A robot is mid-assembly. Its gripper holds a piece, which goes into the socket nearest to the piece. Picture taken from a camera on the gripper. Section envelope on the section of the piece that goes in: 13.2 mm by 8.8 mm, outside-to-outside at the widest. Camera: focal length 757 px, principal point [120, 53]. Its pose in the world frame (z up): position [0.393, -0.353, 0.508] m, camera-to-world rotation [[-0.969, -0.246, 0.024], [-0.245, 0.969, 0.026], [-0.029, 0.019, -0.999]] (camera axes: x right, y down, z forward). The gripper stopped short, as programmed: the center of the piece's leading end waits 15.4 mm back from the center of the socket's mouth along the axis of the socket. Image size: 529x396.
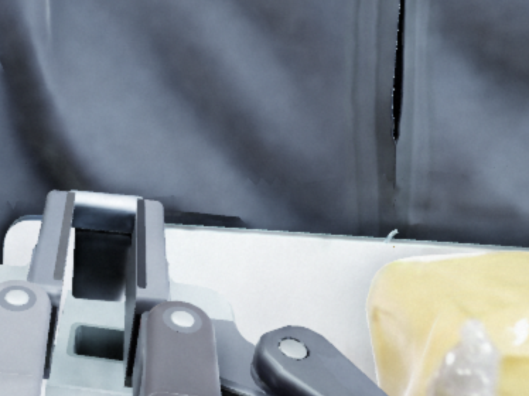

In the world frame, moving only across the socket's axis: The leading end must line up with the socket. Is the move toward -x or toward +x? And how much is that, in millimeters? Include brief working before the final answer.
Move to the right ≈ 2.1 mm, along [-0.99, -0.15, -0.02]
Move away from the viewer ≈ 0.1 mm, along [0.07, -0.35, -0.93]
x: 2.1 × -0.99 + 0.1 × 0.07 = -2.1 mm
=> -x, 2.1 mm
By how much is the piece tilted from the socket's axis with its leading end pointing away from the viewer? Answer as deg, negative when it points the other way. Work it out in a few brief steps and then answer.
Leading end at [99, 291]
20 mm back along its center line: [104, 219]
If it were straight, that would be at [105, 221]
The difference has a component of 1.9 px away from the viewer
At about 2.54 px/mm, that's 1.9 / 2.54 = 0.7 mm
Its rear end leans asin(0.7 / 20) = 2° that way, so its leading end points toward the viewer
=> -2
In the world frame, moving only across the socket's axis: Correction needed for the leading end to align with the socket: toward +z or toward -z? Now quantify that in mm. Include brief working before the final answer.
Move to the right ≈ 2.1 mm, along [-0.99, -0.15, -0.02]
Move away from the viewer ≈ 0.1 mm, along [0.07, -0.35, -0.93]
z: 2.1 × -0.02 + 0.1 × -0.93 = -0.1 mm
=> -z, 0.1 mm
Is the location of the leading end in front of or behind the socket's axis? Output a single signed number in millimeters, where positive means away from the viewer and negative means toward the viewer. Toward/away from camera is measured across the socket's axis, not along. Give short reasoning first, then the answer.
Leading end at [99, 291], socket at [102, 342]
Gap along the axis ≈ 15.4 mm
Pushed straight in, it lands at [94, 342]
Its miss has a component of 0.4 px toward the viewer
Scale that way ≈ 2.97 px/mm
Offset = 0.4 / 2.97 = 0.1 mm
=> -0.1
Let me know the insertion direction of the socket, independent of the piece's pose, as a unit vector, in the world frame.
[-0.13, 0.92, -0.36]
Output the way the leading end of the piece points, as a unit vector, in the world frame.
[-0.15, 0.94, -0.32]
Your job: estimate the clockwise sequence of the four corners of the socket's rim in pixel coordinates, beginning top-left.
[76, 324], [133, 332], [130, 362], [70, 353]
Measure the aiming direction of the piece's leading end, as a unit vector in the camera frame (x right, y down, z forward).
[-0.08, 0.94, 0.34]
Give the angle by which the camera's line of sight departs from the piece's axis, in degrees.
52°
